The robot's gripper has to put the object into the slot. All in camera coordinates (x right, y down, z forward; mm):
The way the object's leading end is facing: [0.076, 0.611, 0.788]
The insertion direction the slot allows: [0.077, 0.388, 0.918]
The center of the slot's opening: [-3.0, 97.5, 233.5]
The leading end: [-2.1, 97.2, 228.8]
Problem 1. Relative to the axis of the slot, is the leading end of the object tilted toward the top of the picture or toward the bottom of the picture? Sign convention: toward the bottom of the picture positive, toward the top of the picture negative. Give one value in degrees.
14.8
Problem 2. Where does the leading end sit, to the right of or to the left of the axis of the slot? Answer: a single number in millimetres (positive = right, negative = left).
1
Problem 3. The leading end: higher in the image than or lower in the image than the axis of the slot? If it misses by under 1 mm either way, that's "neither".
lower
